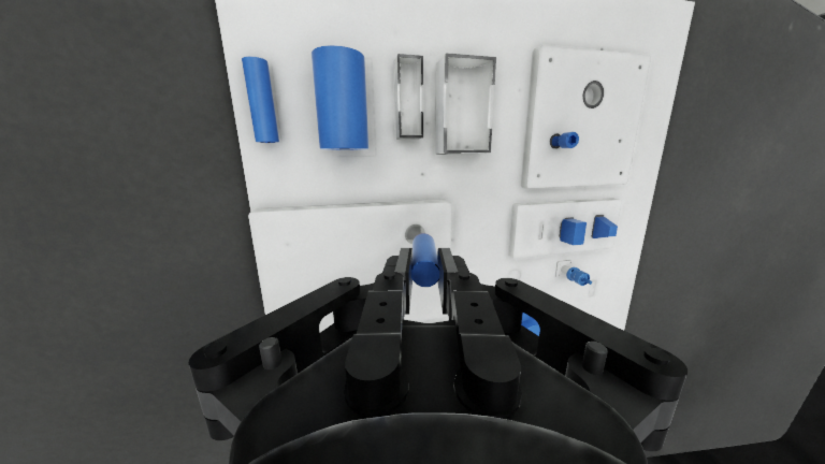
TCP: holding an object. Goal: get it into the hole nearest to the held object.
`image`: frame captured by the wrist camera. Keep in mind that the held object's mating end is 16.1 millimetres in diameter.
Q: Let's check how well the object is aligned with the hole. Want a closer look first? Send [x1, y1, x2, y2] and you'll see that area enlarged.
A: [380, 190, 490, 300]
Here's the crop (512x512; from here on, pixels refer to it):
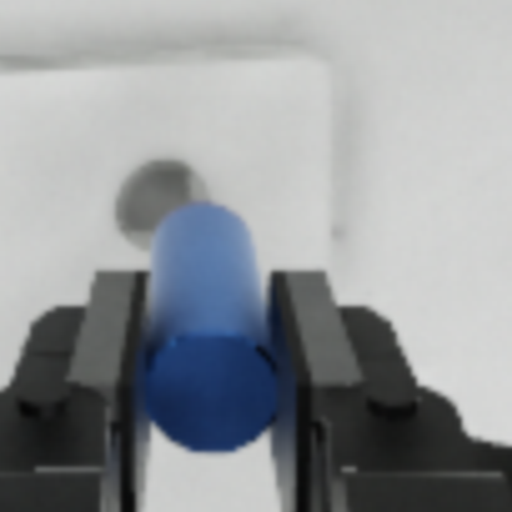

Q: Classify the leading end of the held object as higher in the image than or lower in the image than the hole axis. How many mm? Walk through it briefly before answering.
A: Leading end at (202, 250), hole at (163, 207)
Gap along the axis ≈ 26.8 mm
Pushed straight in, it lands at (160, 206)
Its miss has a component of 1.2 px toward the top of the picture
Scale that way ≈ 5.56 px/mm
Offset = 1.2 / 5.56 = 0.2 mm
Answer: 0.2 mm higher

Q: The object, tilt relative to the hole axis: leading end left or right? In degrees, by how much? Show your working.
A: Leading end at (202, 250)
50 mm back along its center line: (207, 393)
If it were straight, that would be at (319, 374)
The difference has a component of 107.2 px left
At about 8.21 px/mm, that's 107.2 / 8.21 = 13.1 mm
Its tail end leans asin(13.1 / 50) = 15° that way, so its leading end points right
Answer: 15° right

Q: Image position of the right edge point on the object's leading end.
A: (255, 251)

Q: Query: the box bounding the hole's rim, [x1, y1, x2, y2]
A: [115, 159, 209, 253]

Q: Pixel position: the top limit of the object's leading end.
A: (203, 200)
